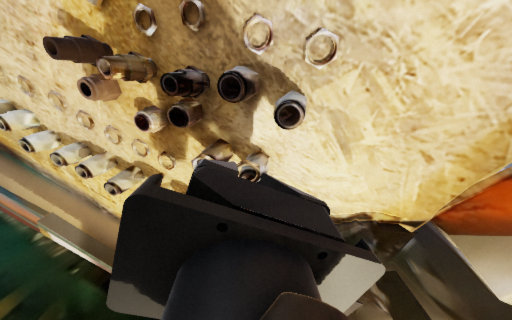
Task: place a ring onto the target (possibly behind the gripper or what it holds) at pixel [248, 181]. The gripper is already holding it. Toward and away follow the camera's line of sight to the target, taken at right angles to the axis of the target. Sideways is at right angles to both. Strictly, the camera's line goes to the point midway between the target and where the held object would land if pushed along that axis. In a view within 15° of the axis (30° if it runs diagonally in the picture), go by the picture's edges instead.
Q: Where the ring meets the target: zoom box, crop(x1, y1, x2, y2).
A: crop(200, 120, 300, 220)
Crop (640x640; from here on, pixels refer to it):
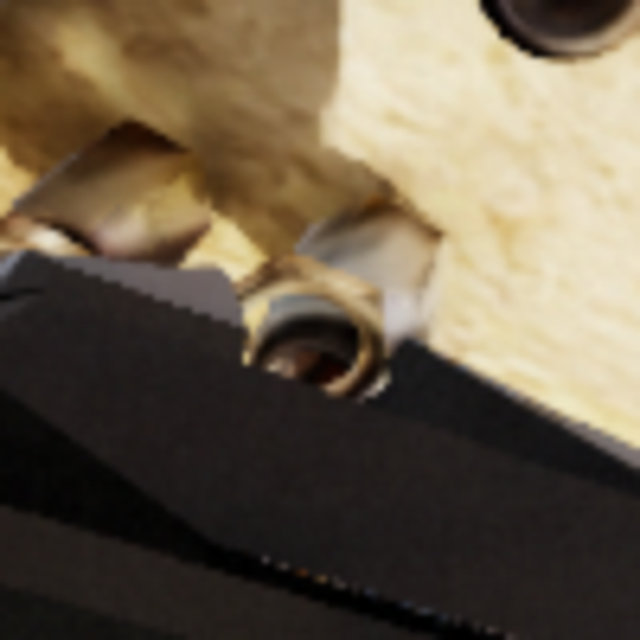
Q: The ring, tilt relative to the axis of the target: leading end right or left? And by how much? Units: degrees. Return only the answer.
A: 15° left
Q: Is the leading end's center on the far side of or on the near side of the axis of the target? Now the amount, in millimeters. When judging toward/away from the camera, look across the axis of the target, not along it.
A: 11 mm to the near side
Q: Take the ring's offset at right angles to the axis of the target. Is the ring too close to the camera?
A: Yes.
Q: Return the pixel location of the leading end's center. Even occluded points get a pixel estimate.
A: [297, 337]
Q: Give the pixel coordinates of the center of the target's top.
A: [311, 393]
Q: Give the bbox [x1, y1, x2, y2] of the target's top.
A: [246, 334, 378, 450]
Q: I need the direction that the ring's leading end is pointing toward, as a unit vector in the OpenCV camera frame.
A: [-0.01, -0.47, 0.88]
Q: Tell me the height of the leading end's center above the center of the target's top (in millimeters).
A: 4
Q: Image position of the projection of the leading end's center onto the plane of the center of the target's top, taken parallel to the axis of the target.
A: [305, 324]
